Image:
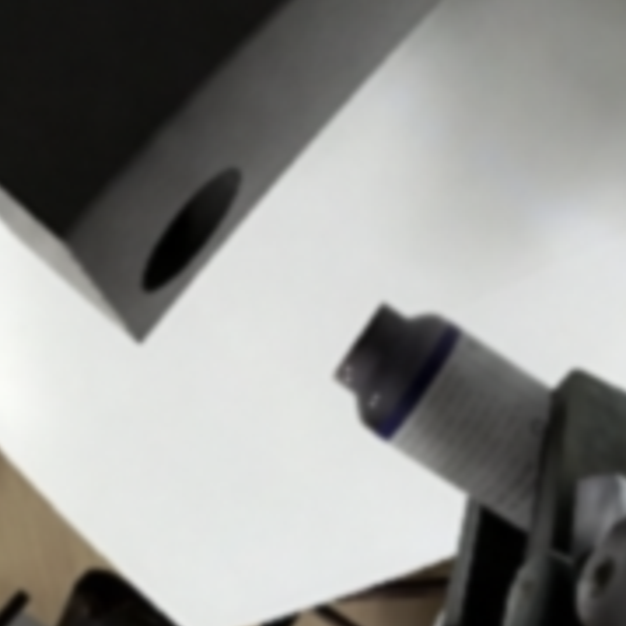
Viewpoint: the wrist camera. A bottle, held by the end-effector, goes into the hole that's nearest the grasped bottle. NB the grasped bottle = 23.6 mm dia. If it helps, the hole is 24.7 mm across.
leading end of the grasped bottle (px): (357, 339)
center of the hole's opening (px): (192, 230)
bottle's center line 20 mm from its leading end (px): (453, 404)
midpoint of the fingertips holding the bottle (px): (567, 442)
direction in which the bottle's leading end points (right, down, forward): [-0.82, -0.57, -0.06]
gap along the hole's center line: 30.8 mm
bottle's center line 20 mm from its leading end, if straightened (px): (451, 409)
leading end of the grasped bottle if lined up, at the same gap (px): (345, 349)
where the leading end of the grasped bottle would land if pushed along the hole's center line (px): (217, 231)
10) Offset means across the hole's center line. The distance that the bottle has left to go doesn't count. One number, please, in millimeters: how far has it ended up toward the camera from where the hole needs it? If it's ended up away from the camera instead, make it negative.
-13.5 mm
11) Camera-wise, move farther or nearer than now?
Nearer
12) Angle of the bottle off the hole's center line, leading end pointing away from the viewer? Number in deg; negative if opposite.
-2
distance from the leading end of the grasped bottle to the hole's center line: 13.8 mm
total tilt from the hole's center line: 3°
